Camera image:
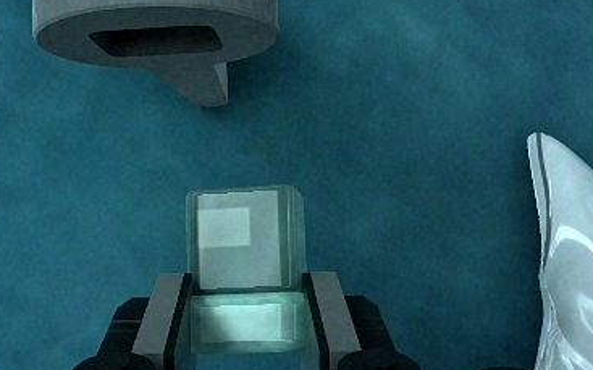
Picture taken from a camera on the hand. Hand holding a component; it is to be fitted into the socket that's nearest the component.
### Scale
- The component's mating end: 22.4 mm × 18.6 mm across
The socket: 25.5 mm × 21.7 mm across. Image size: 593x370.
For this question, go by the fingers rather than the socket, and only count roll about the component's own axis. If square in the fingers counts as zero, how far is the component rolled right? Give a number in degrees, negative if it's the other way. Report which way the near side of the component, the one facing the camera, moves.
-11
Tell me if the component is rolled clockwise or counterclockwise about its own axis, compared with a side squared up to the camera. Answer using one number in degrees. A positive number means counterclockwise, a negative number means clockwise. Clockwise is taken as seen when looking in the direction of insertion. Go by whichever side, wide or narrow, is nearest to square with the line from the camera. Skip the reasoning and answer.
11
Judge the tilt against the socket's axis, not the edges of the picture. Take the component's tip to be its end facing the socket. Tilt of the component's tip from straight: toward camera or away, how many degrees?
Away, 6°
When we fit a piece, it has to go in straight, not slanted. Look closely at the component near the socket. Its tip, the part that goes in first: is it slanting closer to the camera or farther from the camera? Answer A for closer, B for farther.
B
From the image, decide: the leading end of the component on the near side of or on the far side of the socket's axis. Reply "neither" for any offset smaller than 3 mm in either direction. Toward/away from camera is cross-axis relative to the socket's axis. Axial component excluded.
neither
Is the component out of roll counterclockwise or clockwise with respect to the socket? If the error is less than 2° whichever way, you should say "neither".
counterclockwise
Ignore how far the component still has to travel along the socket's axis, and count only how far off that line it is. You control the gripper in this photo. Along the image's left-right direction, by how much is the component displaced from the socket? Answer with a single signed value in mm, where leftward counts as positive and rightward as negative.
-17 mm
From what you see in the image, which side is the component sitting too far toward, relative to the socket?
The right
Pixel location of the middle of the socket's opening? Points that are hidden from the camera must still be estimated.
(158, 42)
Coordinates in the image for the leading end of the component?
(246, 193)
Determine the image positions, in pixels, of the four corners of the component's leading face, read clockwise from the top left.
(182, 189), (293, 182), (305, 196), (204, 202)
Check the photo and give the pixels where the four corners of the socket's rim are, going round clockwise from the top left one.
(82, 32), (212, 23), (226, 51), (112, 58)
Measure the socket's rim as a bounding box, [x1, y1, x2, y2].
[82, 23, 226, 58]
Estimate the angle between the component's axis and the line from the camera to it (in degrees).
81°
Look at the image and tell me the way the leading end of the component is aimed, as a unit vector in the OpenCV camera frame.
[-0.04, -0.98, 0.19]
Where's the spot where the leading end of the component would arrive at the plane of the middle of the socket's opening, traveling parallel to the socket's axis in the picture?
(240, 42)
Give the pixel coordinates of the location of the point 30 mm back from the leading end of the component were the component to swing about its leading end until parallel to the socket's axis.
(252, 339)
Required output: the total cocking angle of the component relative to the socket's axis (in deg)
6°
